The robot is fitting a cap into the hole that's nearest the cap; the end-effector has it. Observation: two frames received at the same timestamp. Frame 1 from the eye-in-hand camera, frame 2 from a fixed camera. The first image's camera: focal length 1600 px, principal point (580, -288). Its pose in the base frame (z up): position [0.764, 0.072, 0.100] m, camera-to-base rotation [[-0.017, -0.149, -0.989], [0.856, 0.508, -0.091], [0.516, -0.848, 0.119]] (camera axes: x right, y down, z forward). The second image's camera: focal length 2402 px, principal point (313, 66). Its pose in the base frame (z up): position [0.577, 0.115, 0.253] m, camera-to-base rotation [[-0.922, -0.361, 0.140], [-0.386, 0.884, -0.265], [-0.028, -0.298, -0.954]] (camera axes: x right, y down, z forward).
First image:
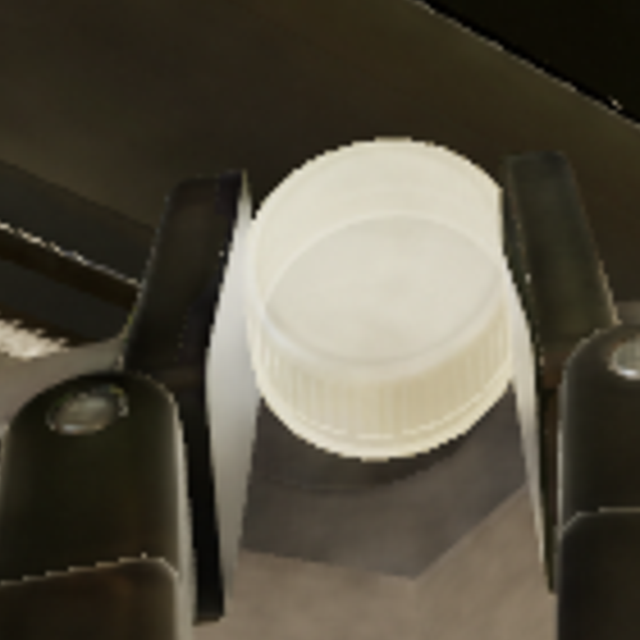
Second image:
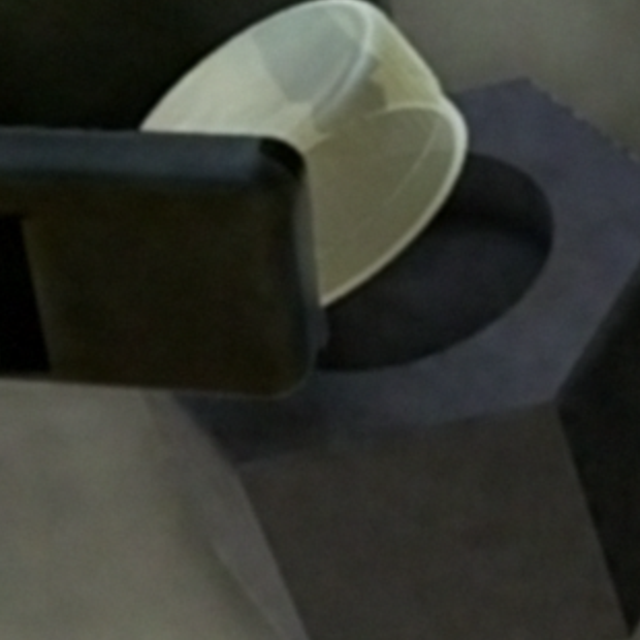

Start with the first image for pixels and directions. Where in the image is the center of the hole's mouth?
(357, 378)
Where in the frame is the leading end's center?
(388, 326)
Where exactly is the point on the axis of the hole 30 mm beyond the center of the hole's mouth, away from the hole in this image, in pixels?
(342, 125)
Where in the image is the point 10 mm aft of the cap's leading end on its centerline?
(383, 267)
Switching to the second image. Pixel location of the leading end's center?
(331, 211)
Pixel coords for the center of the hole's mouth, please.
(391, 255)
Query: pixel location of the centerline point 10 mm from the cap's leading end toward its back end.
(264, 125)
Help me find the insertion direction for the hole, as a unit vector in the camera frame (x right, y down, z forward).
[0.28, 0.79, 0.54]
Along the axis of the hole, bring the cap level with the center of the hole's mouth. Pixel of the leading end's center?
(358, 284)
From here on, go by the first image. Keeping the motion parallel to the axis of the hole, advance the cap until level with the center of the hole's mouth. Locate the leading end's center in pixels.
(391, 392)
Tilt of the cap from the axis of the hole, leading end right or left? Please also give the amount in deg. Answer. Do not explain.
Right, 1.4°
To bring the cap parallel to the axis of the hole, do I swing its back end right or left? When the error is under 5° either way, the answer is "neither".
neither
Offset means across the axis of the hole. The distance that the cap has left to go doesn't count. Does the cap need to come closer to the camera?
No.
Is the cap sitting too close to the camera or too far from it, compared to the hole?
Too close
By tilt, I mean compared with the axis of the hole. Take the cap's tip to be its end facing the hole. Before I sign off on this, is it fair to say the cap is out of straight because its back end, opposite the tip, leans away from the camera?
No
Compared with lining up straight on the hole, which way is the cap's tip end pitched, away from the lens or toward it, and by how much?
Away from the lens, 18.1°
